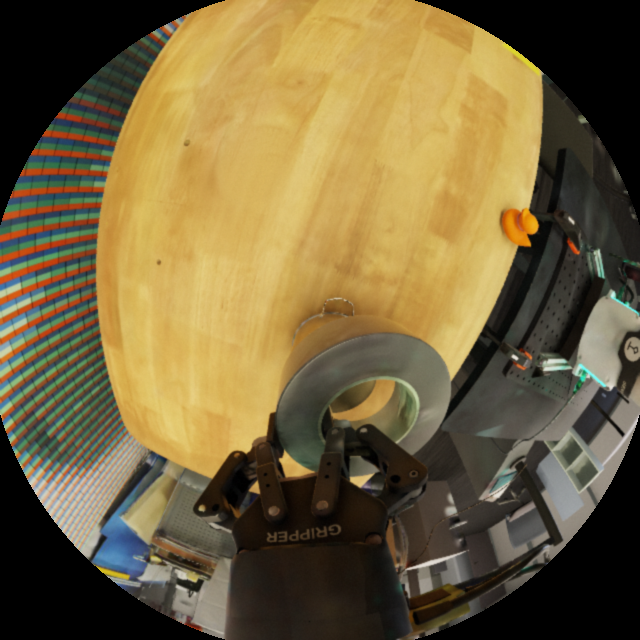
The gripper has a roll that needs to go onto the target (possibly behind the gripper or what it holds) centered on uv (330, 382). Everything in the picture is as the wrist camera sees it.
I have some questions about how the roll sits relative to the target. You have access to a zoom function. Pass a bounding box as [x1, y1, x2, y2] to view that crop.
[220, 270, 500, 550]
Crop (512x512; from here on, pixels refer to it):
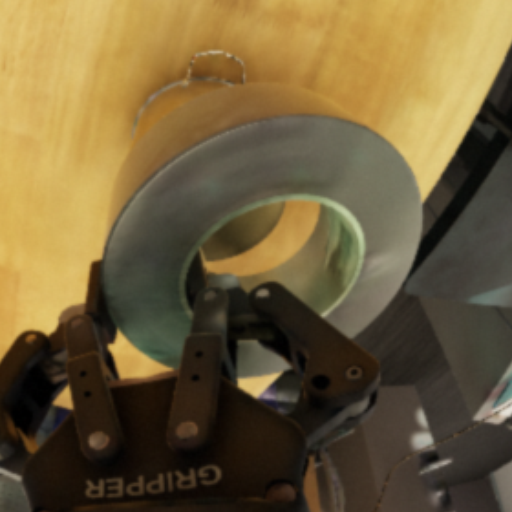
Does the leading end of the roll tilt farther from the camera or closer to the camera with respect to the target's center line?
farther
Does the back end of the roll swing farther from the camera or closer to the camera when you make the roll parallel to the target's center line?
farther
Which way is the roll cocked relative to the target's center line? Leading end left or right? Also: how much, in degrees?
left, 8.0 degrees
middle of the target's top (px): [202, 204]
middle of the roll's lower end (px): [250, 219]
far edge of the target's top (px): [209, 263]
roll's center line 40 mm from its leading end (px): [272, 268]
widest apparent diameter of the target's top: 165 px
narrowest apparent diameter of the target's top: 131 px
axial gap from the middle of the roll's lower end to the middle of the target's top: 16 mm
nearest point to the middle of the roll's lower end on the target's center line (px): [202, 224]
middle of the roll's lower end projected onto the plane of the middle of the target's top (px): [247, 200]
